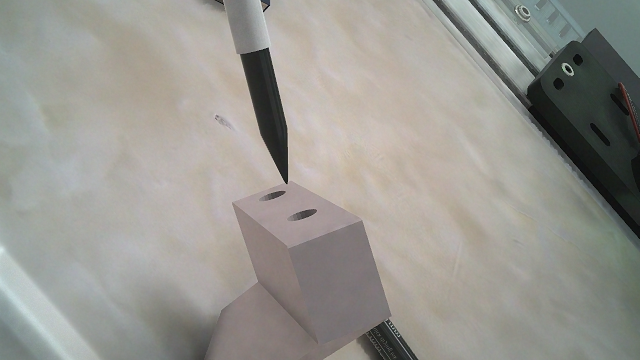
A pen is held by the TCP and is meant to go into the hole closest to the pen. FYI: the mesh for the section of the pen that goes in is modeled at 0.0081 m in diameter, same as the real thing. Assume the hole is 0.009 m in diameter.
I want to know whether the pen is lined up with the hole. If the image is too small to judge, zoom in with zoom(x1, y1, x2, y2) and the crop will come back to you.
zoom(160, 60, 360, 260)
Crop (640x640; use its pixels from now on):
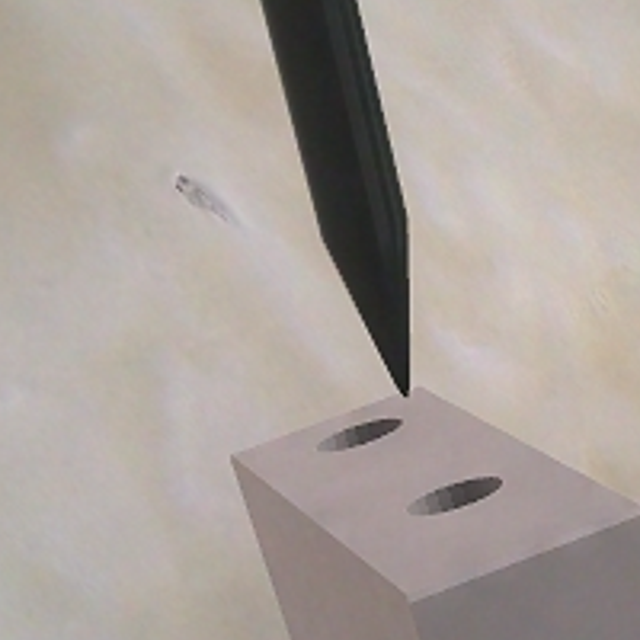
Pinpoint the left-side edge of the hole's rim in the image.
(405, 512)
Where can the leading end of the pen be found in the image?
(406, 398)
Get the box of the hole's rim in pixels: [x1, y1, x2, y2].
[405, 477, 503, 516]
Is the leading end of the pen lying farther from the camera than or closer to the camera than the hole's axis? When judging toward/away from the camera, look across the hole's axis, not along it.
Farther
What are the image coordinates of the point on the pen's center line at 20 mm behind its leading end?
(354, 185)
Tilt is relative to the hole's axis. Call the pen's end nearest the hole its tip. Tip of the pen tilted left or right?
Left
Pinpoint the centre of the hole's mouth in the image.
(454, 496)
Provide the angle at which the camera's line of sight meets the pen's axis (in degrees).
76
